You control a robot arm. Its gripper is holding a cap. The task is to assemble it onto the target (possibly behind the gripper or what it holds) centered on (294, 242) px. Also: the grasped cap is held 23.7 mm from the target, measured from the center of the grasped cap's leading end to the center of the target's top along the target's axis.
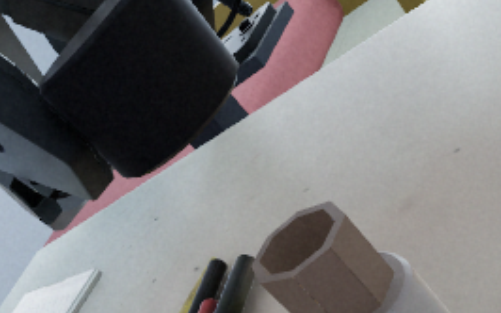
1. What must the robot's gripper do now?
Swing the cap's top 4° farther from the camera, pivoting on its bottom. Move the cap 1.4 mm closer to the camera. Then slide it straight on.
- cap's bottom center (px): (178, 123)
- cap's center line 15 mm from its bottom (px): (96, 31)
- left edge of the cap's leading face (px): (123, 177)
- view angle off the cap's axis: 74°
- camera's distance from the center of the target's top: 8.2 cm
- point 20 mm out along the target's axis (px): (202, 142)
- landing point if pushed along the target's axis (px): (288, 241)
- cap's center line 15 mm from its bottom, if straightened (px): (94, 33)
